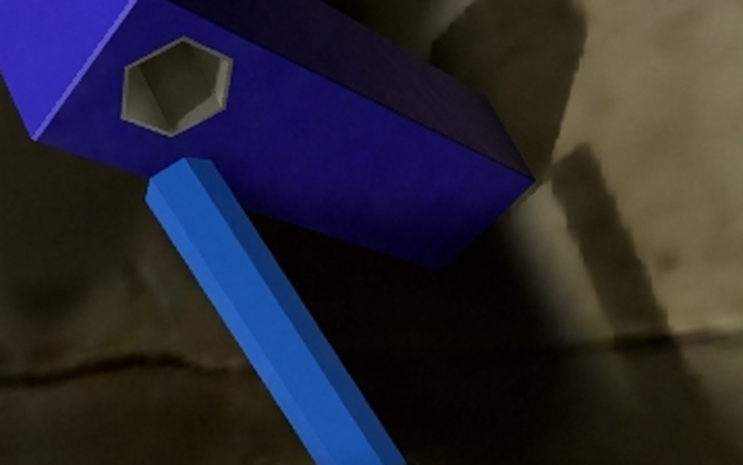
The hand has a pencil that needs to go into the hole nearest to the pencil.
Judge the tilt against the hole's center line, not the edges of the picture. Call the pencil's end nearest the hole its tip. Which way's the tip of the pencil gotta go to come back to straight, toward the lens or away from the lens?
Away
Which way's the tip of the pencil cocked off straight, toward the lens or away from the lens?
Toward
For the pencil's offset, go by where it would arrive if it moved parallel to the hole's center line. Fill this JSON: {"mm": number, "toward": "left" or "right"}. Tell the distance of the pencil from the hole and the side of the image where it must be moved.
{"mm": 4.9, "toward": "right"}
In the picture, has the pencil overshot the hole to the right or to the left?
It has overshot to the left.
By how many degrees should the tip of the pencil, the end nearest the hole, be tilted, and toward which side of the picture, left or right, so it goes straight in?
6° to the right
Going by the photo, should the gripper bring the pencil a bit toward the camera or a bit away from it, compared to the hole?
A bit away from the camera, 1.7 mm.
